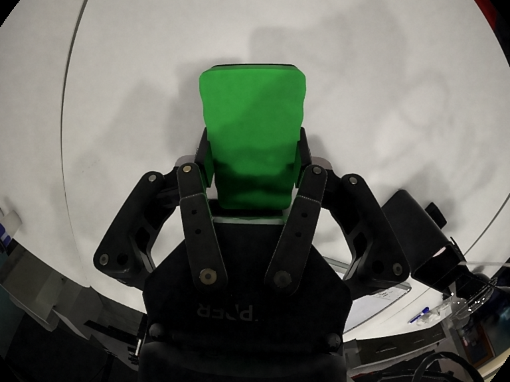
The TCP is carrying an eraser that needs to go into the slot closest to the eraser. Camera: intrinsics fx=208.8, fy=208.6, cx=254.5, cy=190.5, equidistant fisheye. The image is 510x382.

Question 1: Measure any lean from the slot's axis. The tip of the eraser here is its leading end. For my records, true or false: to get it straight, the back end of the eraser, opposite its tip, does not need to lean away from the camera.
False
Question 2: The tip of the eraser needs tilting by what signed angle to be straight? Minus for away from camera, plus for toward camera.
+11.1°
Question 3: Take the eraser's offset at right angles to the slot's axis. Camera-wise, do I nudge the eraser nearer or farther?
nearer
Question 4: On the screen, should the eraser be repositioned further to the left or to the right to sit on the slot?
It should be repositioned further to the left.
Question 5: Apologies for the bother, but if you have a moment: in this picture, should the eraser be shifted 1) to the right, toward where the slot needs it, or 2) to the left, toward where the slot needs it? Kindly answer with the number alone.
2
